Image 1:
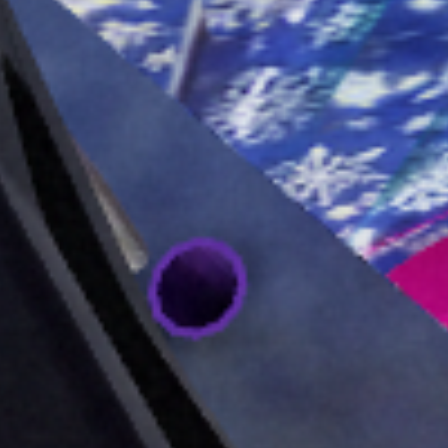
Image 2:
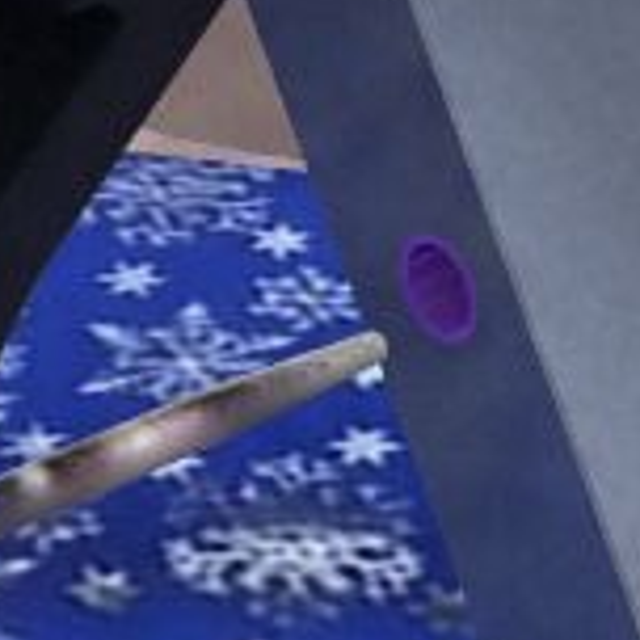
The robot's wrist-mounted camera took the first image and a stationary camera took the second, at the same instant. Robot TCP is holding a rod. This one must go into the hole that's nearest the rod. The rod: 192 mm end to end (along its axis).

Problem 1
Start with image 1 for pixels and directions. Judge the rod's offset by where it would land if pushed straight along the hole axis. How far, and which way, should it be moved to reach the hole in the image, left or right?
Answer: 3 mm right
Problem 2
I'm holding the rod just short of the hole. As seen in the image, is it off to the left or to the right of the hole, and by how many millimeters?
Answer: To the left, 3 mm
